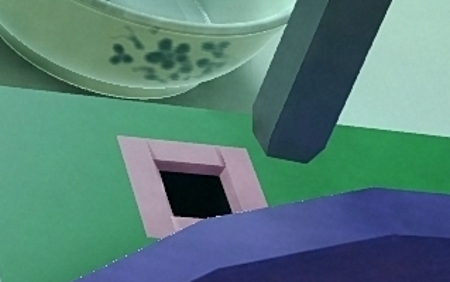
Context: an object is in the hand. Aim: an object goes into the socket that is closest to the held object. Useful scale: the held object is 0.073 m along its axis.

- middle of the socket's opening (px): (199, 190)
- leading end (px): (279, 148)
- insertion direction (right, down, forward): [-0.36, 0.66, 0.66]
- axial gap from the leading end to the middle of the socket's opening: 14 mm
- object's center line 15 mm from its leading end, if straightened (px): (313, 76)
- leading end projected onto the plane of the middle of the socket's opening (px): (250, 210)
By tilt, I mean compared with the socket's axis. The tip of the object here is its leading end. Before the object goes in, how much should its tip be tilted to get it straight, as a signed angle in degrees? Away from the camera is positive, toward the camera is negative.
+12°
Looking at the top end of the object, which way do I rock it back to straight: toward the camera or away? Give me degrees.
Toward the camera, 12°
